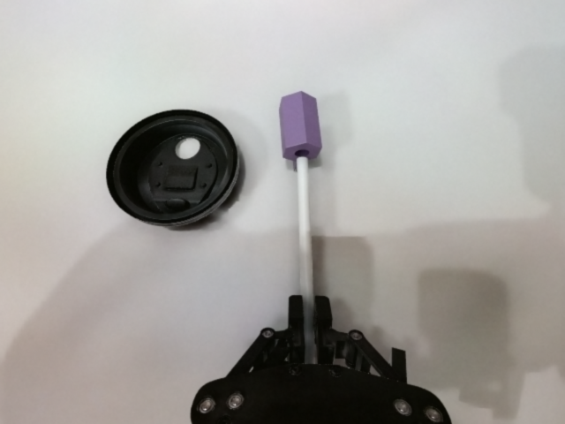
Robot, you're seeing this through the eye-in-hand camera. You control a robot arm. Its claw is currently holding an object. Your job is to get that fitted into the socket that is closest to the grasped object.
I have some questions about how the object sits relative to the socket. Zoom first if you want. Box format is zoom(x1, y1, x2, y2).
zoom(270, 110, 370, 210)
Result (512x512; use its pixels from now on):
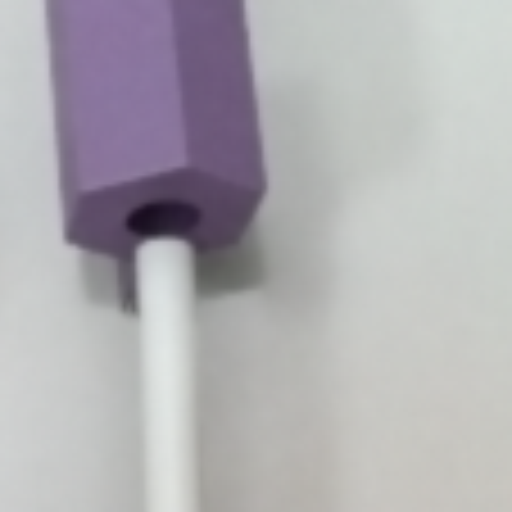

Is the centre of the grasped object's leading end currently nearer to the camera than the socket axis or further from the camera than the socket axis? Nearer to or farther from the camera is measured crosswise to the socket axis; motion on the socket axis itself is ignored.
Further

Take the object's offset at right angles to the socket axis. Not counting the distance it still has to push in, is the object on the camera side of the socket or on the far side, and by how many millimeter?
On the far side, 7.2 mm.

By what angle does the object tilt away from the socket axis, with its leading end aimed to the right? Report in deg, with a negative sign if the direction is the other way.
+3.9

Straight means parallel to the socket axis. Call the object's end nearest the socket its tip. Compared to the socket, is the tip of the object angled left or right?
Right.
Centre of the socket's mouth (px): [163, 219]
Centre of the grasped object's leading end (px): [165, 251]
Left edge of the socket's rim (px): [124, 224]
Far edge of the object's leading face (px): [166, 264]
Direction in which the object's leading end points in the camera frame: [0.00, -0.96, 0.29]
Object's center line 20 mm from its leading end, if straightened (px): [179, 390]
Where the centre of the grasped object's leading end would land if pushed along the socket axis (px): [164, 244]
